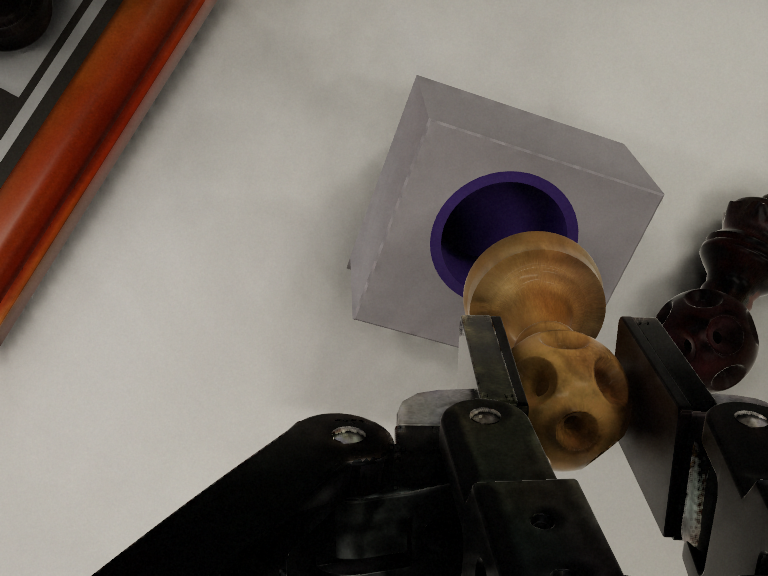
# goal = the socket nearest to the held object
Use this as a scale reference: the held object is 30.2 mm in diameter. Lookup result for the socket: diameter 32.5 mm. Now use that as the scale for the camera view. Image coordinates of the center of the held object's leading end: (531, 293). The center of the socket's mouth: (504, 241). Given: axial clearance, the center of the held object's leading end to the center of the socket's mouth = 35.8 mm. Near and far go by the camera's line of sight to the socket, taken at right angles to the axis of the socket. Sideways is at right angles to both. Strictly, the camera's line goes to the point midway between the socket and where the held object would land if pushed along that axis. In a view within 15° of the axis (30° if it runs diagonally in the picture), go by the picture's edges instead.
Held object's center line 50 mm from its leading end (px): (570, 419)
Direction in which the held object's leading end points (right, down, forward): [0.01, -0.42, 0.91]
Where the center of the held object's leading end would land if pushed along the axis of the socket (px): (505, 224)
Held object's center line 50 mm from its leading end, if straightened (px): (586, 434)
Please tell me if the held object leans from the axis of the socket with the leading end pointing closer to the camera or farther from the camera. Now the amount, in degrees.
Farther, 5 deg
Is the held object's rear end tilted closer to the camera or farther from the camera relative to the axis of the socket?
Closer
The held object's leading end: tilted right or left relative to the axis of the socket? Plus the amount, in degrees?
Right, 2 deg
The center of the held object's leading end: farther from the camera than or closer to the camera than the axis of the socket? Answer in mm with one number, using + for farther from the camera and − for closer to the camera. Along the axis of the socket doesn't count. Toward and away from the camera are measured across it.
-4.2
